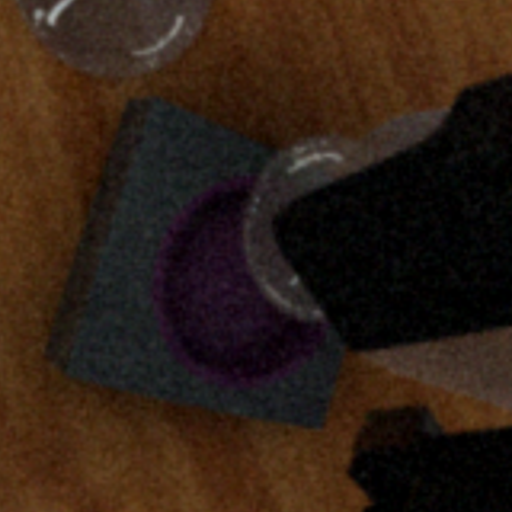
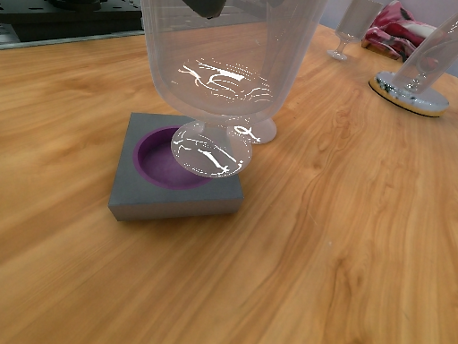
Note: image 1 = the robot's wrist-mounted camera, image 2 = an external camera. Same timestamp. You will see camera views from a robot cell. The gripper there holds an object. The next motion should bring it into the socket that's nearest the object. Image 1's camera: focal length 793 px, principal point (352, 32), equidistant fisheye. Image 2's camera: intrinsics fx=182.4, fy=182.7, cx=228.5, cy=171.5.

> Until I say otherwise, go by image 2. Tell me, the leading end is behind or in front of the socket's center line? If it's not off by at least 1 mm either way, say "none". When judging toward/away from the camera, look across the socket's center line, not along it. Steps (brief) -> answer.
Image 2: leading end at (212, 147), socket at (180, 153)
Image 1: leading end at (323, 228), socket at (253, 284)
Let g be the gap along the axis, d the offset away from image 2's camera, and s the offset to the right in image 2
s ≈ 23.0 mm
In image 2 it looks 4.1 mm out along the axis: 0.69 g + 0.72 d - 0.08 s = 4.1
In image 1 it looks 15.9 mm out along the axis: 0.53 g - 0.84 d + 0.12 s = 15.9
Solving: g = 15.0 mm, d = -6.2 mm
Answer: in front
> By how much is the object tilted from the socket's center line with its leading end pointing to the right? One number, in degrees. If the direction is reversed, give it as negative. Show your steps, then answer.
Leading end at (212, 147)
50 mm back along its center line: (222, 75)
If it were straight, that would be at (224, 76)
The difference has a component of 1.8 px to the left
At about 1.96 px/mm, that's 1.8 / 1.96 = 0.9 mm
Its back end leans asin(0.9 / 50) = 1° that way, so its leading end points to the right
Answer: 1
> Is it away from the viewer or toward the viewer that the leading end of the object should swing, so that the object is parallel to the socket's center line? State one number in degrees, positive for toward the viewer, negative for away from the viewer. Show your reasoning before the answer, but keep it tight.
Leading end at (212, 147)
50 mm back along its center line: (222, 75)
If it were straight, that would be at (224, 76)
The difference has a component of 0.6 px away from the viewer
At about 0.9 px/mm, that's 0.6 / 0.9 = 0.7 mm
Its back end leans asin(0.7 / 50) = 1° that way, so its leading end points toward the viewer
Answer: -1
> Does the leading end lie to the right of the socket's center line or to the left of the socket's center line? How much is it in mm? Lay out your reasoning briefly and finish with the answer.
Leading end at (212, 147), socket at (180, 153)
Gap along the axis ≈ 15.1 mm
Pushed straight in, it lands at (210, 161)
Its miss has a component of 30.0 px to the right
Scale that way ≈ 1.31 px/mm
Offset = 30.0 / 1.31 = 22.9 mm
Answer: right, 22.9 mm
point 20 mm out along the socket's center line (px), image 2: (180, 132)
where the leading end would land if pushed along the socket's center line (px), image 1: (295, 224)
